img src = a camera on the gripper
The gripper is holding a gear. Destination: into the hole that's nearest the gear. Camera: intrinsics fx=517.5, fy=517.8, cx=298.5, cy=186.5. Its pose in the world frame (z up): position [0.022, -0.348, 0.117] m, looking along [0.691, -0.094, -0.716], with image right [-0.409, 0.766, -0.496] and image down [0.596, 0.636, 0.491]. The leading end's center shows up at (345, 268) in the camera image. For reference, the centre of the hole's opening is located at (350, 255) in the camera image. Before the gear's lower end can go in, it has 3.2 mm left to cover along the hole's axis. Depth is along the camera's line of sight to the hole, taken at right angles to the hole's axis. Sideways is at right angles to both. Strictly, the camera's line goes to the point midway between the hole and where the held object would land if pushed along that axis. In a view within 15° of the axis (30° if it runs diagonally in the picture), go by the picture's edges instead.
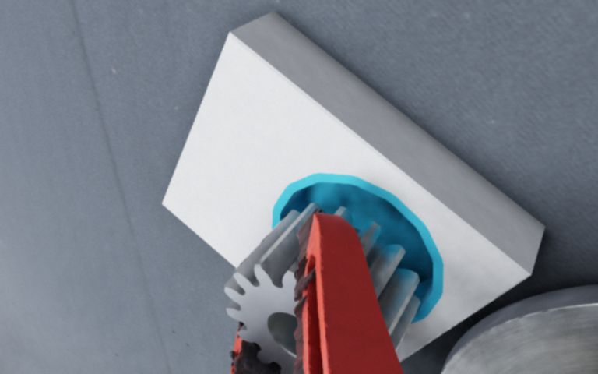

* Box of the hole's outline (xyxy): [279, 182, 432, 321]
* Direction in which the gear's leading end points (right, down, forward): [0.51, -0.53, 0.68]
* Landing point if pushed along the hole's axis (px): (350, 261)

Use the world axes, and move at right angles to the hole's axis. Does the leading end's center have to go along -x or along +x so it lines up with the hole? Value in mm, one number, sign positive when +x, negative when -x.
-2

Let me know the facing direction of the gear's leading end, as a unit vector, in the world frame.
[-0.06, -0.01, -1.00]

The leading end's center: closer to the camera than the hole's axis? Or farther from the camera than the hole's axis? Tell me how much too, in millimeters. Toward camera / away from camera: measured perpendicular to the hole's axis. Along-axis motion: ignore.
Farther, 2 mm

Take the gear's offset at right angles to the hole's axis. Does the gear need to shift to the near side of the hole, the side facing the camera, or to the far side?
near

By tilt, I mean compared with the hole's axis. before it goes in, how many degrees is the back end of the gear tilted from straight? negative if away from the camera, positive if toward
-3°

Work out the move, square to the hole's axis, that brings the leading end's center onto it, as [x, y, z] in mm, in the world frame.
[-1.9, -0.9, 0.0]
